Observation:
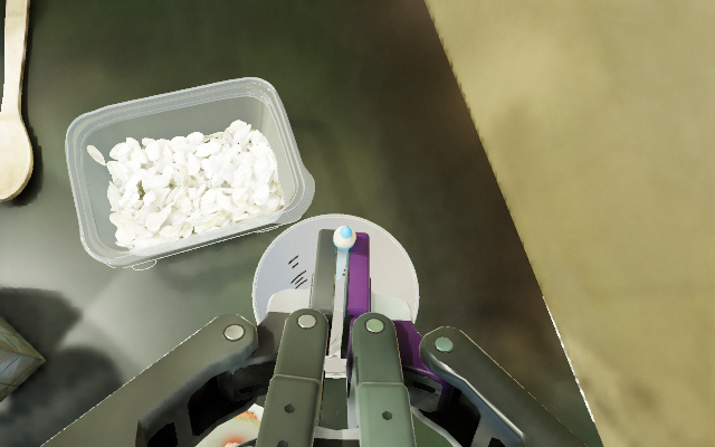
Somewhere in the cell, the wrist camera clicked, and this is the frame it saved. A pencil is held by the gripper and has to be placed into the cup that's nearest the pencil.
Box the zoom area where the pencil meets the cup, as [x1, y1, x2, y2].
[200, 120, 520, 440]
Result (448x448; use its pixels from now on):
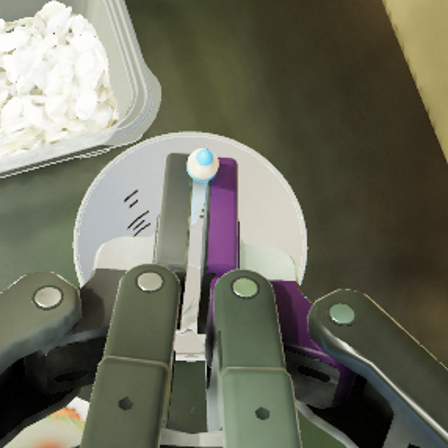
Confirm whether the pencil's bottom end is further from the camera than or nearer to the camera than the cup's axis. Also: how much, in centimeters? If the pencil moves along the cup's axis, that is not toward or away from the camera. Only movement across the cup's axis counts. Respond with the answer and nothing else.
further, 0.95 cm
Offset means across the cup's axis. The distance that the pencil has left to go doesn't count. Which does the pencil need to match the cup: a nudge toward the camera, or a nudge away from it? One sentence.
It needs a nudge toward the camera.
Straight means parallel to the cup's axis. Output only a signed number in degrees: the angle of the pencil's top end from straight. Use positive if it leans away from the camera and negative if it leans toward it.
-12
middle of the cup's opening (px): [191, 239]
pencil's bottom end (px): [190, 217]
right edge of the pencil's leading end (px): [198, 218]
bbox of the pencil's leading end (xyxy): [181, 209, 198, 225]
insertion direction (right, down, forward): [-0.07, 0.36, 0.93]
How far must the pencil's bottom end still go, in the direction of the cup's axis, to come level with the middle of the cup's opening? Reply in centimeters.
Can't tell exactly when looking along the axis: roughly 0.00 to 1.30 cm. A look from the side would settle it.
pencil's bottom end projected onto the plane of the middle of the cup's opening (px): [190, 217]
